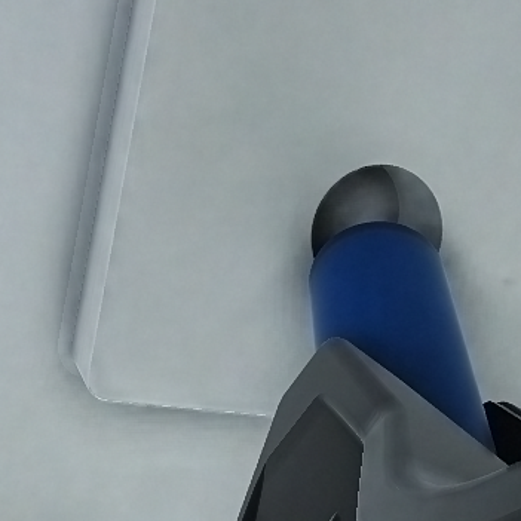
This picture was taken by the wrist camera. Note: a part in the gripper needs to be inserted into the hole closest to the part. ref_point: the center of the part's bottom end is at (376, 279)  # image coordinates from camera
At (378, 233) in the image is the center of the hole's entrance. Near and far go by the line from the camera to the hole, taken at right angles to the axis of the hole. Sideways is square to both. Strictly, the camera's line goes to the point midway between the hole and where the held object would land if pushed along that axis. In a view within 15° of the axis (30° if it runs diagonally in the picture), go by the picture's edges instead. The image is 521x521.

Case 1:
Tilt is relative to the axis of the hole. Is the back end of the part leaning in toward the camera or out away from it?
toward
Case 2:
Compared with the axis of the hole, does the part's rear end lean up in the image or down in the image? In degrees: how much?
Down, 22°
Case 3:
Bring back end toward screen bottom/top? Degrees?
Toward screen top, 22°
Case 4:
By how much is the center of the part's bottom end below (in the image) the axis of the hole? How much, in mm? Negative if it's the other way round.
5
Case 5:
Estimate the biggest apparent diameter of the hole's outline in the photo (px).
139 px
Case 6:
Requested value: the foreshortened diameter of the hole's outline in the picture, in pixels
127 px
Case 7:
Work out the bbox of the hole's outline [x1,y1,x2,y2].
[312, 165, 442, 302]
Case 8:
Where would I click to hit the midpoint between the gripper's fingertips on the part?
(391, 398)
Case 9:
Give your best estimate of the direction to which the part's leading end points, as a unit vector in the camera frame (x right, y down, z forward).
[0.00, -0.40, 0.92]
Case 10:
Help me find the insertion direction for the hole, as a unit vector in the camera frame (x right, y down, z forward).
[-0.28, -0.12, 0.95]
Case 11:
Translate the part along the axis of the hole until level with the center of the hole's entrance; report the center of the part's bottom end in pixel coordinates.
(363, 271)
